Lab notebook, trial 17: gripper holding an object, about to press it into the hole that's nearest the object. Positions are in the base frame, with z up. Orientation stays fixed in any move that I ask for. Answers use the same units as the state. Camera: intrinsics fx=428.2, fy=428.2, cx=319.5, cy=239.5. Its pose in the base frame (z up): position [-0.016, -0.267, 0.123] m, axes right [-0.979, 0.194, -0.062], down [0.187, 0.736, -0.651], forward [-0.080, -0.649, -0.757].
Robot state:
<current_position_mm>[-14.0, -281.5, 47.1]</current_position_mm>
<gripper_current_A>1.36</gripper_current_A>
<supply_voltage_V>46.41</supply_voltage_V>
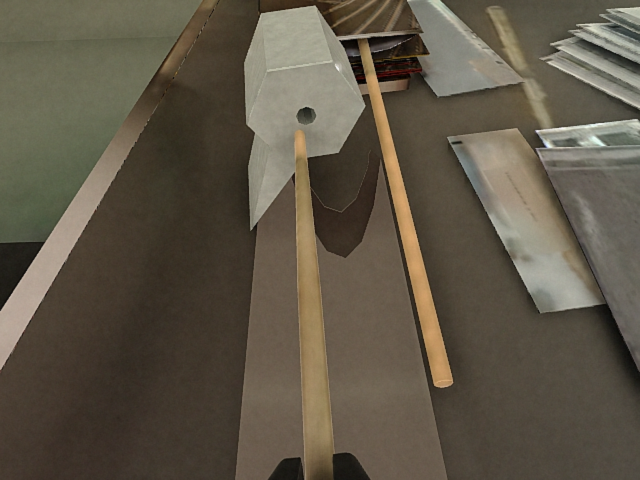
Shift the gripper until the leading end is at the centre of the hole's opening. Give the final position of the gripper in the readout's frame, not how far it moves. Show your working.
Now at [-14.0, -281.5, 47.1]
Move by [-2.8, -1.3, 4.6]
x: -14.0 - 2.8 = -16.8
y: -281.5 - 1.3 = -282.8
z: 47.1 + 4.6 = 51.7
Answer: [-16.8, -282.8, 51.7]
